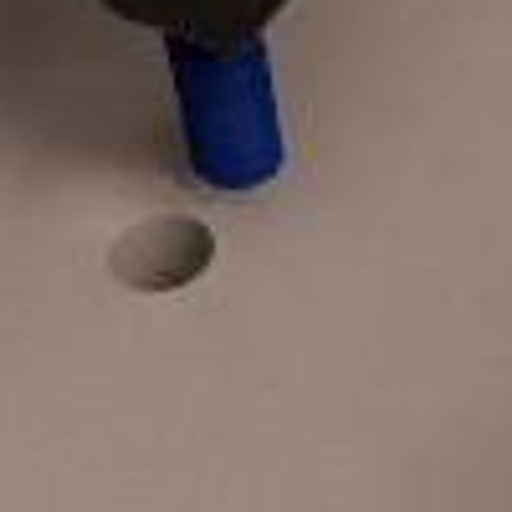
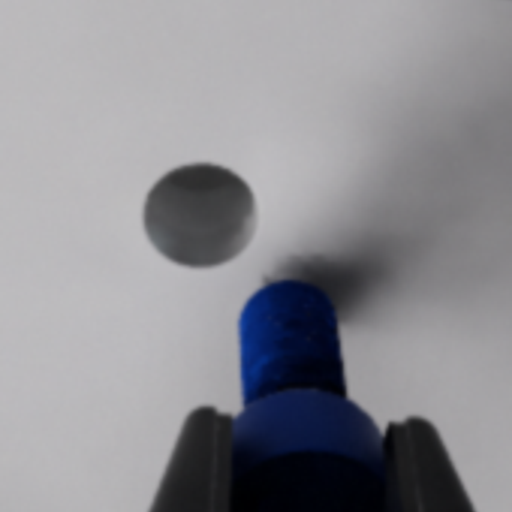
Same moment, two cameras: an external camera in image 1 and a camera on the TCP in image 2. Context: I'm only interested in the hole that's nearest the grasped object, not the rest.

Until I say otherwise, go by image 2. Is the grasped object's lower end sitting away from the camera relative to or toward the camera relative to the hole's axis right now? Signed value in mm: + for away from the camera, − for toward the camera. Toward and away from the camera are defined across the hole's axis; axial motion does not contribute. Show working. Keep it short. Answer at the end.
Image 2: leading end at (287, 319), hole at (201, 216)
Image 1: leading end at (238, 160), hole at (159, 251)
Let g be the gap along the axis, d the offset away from image 2's camera, and s the offset to the right in image 2
s ≈ 6.4 mm
In image 2 it looks 8.4 mm out along the axis: 0.45 g + 0.89 d - 0.04 s = 8.4
In image 1 it looks 6.0 mm out along the axis: 0.7 g + 0.03 d + 0.71 s = 6.0
Solving: g = 1.7 mm, d = 8.9 mm
Final answer: 8.9

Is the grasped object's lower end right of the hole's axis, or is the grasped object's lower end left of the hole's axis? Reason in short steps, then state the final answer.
Leading end at (287, 319), hole at (201, 216)
Gap along the axis ≈ 1.6 mm
Pushed straight in, it lands at (286, 309)
Its miss has a component of 79.5 px right
Scale that way ≈ 12.41 px/mm
Offset = 79.5 / 12.41 = 6.4 mm
Final answer: right

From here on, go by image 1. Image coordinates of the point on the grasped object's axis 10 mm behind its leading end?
(221, 74)

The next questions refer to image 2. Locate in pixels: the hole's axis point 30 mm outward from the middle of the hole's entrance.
(204, 423)

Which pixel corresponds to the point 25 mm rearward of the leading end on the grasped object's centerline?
(304, 500)

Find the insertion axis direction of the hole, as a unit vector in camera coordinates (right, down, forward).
[-0.01, -0.53, 0.85]

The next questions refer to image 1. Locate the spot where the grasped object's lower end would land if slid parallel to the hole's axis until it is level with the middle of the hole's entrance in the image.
(241, 174)

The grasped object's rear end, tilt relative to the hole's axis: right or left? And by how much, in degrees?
0°
